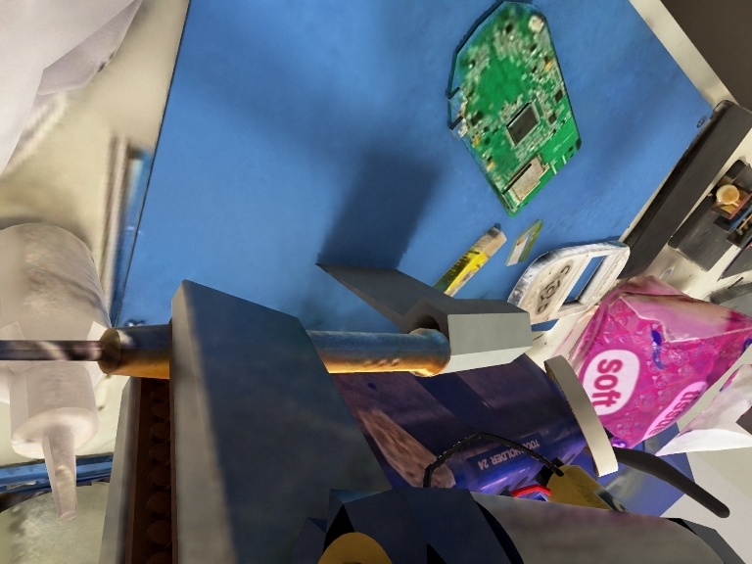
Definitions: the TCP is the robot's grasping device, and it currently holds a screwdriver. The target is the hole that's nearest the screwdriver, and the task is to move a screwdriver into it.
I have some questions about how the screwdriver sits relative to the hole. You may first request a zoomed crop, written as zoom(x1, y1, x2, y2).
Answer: zoom(280, 260, 540, 520)
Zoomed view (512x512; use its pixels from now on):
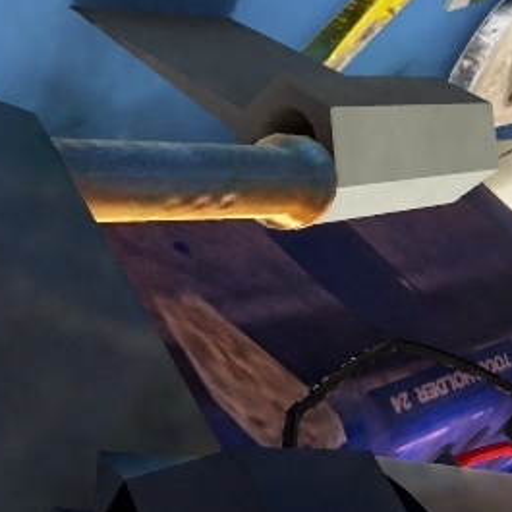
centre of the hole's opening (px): x=282, y=150
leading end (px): x=299, y=181
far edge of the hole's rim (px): x=249, y=154
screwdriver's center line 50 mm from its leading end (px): x=101, y=180
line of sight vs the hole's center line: 42 degrees
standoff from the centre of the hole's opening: 2.3 mm
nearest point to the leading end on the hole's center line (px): x=273, y=151
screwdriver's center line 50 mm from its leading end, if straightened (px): x=38, y=209
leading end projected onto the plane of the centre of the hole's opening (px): x=308, y=180
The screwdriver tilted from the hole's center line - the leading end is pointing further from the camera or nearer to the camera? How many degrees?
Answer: further, 14 degrees
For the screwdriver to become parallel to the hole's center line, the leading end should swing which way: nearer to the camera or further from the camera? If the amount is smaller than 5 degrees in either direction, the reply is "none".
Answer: nearer
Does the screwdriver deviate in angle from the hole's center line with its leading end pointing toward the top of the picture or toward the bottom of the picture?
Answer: down
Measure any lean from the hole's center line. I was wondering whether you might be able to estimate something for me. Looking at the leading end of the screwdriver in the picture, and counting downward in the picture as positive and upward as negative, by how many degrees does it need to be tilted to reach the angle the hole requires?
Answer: -3°
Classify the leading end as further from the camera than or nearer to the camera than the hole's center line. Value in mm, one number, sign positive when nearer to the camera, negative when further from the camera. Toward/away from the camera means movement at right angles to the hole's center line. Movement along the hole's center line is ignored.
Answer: 5.0
